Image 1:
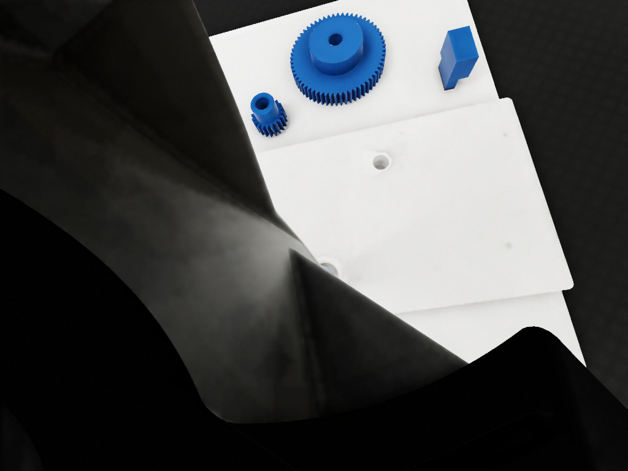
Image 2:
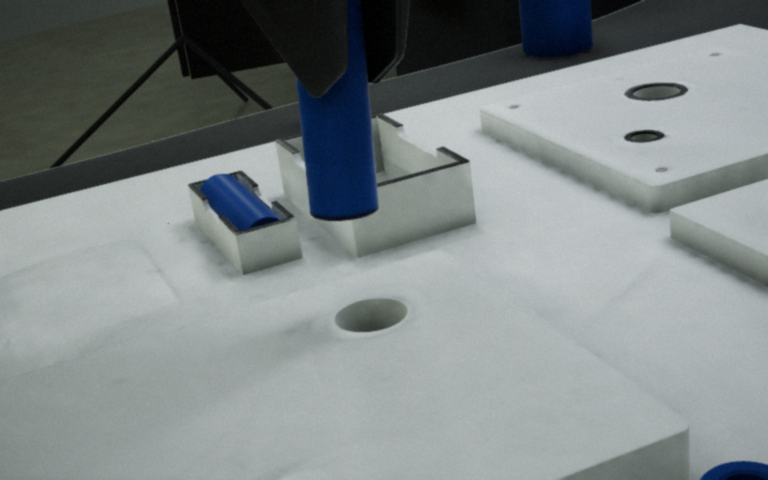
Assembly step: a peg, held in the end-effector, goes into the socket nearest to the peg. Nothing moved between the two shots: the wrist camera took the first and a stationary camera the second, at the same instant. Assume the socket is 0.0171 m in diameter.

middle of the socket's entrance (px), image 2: (371, 314)
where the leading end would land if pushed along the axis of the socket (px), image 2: (359, 309)
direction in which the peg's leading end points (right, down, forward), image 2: [0.08, 0.96, 0.28]
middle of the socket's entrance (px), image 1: (322, 276)

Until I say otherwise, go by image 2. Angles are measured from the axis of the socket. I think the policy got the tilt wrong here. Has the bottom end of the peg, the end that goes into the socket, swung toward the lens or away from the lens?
toward

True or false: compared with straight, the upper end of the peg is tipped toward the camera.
False
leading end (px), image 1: (319, 282)
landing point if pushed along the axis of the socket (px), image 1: (325, 283)

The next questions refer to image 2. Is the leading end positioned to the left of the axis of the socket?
yes

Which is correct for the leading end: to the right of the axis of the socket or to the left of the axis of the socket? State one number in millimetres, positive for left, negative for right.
2.5
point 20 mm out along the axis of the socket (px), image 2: (359, 236)
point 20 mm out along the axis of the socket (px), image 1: (317, 274)

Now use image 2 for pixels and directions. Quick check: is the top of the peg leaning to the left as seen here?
No.

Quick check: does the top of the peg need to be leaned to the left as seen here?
Yes.
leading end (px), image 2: (344, 212)
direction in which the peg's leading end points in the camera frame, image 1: [0.23, 0.08, 0.97]

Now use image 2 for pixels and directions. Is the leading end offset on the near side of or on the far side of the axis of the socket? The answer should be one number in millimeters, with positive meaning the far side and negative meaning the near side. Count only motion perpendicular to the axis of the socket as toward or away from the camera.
3.5
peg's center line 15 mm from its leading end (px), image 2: (338, 148)
